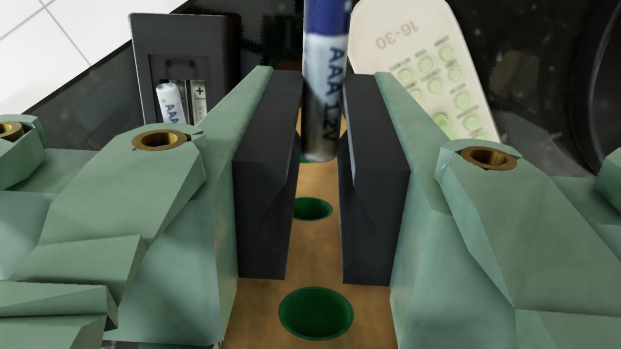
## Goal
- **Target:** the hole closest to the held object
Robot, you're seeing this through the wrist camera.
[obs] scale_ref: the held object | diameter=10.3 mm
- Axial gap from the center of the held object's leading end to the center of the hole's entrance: 17 mm
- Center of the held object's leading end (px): (318, 154)
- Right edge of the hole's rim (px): (330, 209)
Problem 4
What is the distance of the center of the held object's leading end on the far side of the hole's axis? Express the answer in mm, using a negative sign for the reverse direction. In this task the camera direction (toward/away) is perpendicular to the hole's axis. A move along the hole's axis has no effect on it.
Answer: 0
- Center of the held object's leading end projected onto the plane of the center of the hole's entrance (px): (316, 207)
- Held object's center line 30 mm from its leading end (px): (325, 43)
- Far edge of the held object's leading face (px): (319, 144)
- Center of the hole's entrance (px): (307, 208)
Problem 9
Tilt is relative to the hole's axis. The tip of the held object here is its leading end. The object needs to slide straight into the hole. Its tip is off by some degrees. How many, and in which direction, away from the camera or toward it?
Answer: 12 degrees, away from the camera.
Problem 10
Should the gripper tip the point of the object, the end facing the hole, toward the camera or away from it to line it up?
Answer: Toward the camera
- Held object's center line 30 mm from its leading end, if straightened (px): (325, 38)
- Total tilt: 12°
